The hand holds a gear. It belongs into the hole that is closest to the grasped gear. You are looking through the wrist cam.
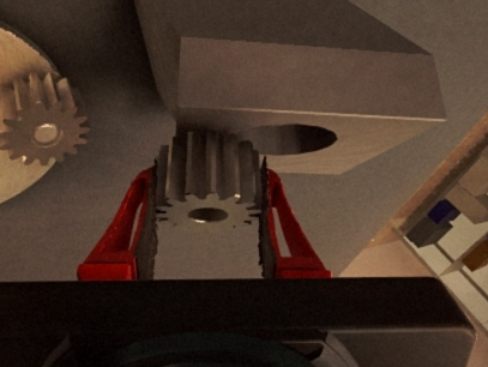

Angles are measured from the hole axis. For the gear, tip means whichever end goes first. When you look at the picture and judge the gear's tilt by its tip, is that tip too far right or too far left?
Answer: The tip is too far left.

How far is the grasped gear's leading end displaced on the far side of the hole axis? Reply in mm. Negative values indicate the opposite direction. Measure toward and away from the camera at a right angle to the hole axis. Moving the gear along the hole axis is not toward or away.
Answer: -2.6

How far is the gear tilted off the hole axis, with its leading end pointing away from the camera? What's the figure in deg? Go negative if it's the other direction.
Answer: 14

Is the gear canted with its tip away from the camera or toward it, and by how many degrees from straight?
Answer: Tip away from the camera, 14°

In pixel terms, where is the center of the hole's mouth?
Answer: (281, 141)

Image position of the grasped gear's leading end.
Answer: (208, 156)

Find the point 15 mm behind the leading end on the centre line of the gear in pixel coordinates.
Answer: (208, 189)

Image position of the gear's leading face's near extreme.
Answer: (203, 129)

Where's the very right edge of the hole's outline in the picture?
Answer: (336, 141)

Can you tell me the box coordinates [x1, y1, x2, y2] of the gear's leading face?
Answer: [157, 129, 258, 178]

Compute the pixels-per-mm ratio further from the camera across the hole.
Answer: 0.7

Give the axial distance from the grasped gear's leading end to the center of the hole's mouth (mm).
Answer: 7.0

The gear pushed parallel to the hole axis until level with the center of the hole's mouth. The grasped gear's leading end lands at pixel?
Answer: (208, 140)
